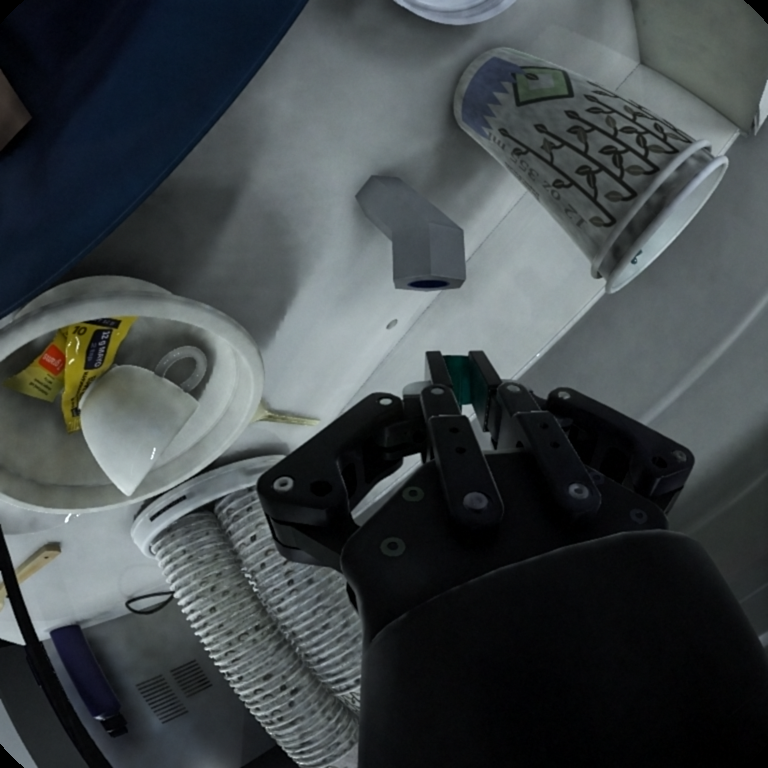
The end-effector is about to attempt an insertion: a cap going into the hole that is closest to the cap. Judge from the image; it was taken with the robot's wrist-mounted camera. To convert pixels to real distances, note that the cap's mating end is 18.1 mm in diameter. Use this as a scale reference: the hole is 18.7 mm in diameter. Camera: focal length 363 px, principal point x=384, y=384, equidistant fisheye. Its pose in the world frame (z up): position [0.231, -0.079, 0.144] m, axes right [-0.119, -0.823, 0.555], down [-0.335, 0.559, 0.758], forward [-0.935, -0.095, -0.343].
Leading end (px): x=454, y=355
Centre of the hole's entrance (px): x=428, y=284
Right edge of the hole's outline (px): x=447, y=283
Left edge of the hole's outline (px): x=409, y=284
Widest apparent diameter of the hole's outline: 38 px
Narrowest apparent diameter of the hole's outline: 8 px
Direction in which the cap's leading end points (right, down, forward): [0.01, -1.00, -0.04]
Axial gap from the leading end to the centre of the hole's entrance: 35.5 mm
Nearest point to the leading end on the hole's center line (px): x=430, y=356
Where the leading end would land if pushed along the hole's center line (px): x=452, y=282
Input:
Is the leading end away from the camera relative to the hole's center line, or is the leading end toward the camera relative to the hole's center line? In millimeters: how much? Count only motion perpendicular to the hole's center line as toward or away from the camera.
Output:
Unclear from this view: somewhere between 10.0 mm toward and 1.0 mm away. I'd look again from closer, or from another side.
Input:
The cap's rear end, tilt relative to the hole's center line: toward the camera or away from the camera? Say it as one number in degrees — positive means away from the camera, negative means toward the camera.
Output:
-1
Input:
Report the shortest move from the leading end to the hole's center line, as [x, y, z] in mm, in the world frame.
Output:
[-3.0, 8.5, -7.8]
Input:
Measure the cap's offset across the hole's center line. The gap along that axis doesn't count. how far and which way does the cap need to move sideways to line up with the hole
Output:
11.5 mm left
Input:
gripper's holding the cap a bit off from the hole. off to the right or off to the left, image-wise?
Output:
to the right
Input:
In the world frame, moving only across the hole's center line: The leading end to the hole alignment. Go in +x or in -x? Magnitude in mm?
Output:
Can't tell exactly from this view: somewhere between 9.0 mm -x and 2.0 mm +x. A closer look or another angle would help.
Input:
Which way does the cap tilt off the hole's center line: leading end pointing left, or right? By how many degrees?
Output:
Right, 2 degrees
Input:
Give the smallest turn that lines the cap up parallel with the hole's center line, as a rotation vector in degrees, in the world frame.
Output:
[1, -1, 1]
